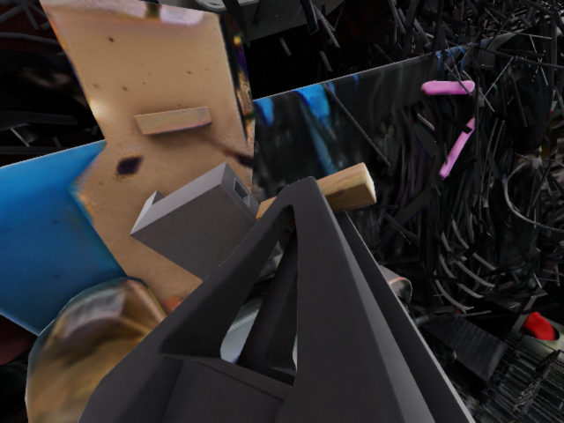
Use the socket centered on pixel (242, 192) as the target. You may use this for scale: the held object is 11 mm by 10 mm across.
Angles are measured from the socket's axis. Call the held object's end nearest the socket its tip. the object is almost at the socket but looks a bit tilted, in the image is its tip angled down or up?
its tip is angled up.

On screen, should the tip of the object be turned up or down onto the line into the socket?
down

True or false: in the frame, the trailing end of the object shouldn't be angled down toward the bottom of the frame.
True

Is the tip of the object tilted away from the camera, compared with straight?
Yes

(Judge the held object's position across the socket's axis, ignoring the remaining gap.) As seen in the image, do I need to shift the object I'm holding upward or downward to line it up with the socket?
upward
